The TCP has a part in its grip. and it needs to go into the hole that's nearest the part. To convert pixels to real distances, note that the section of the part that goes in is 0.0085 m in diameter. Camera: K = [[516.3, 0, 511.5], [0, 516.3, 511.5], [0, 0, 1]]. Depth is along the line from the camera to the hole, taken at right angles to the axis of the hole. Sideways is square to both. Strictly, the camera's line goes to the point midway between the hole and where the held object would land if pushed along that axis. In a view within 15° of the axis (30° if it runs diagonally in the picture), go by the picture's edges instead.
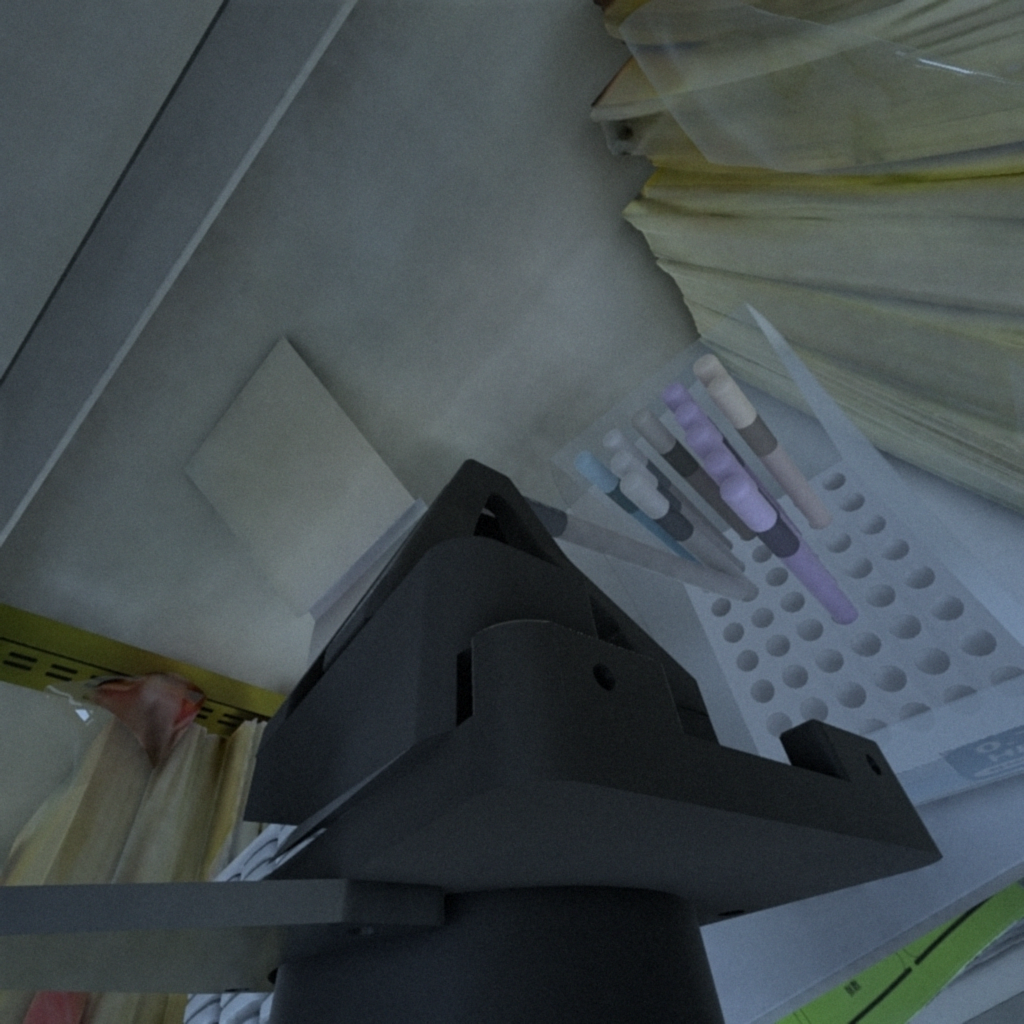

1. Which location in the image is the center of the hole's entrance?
x=761, y=617
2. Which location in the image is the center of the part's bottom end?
x=738, y=590
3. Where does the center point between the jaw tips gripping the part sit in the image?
x=476, y=482
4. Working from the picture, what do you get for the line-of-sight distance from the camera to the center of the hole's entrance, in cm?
24.7 cm
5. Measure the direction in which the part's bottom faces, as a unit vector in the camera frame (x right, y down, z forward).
[0.80, 0.29, 0.53]
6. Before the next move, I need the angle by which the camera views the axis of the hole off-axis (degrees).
31 degrees
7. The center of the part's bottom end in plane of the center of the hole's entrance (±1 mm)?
no
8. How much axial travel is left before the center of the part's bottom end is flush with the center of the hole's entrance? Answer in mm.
19.0 mm
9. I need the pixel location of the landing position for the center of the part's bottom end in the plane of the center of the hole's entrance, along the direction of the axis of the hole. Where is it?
x=758, y=608
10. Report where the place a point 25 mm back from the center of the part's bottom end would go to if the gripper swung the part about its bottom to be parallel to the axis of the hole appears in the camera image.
x=709, y=564
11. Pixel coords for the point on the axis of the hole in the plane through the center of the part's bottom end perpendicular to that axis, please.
x=741, y=599
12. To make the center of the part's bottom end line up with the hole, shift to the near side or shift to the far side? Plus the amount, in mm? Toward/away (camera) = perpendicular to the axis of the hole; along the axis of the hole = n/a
near side, 3.7 mm
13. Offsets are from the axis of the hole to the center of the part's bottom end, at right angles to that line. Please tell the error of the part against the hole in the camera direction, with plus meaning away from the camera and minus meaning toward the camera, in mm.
+3.7 mm
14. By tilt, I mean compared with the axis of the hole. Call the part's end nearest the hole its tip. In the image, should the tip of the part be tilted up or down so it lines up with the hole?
down
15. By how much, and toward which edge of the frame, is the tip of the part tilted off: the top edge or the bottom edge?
13° toward the top edge
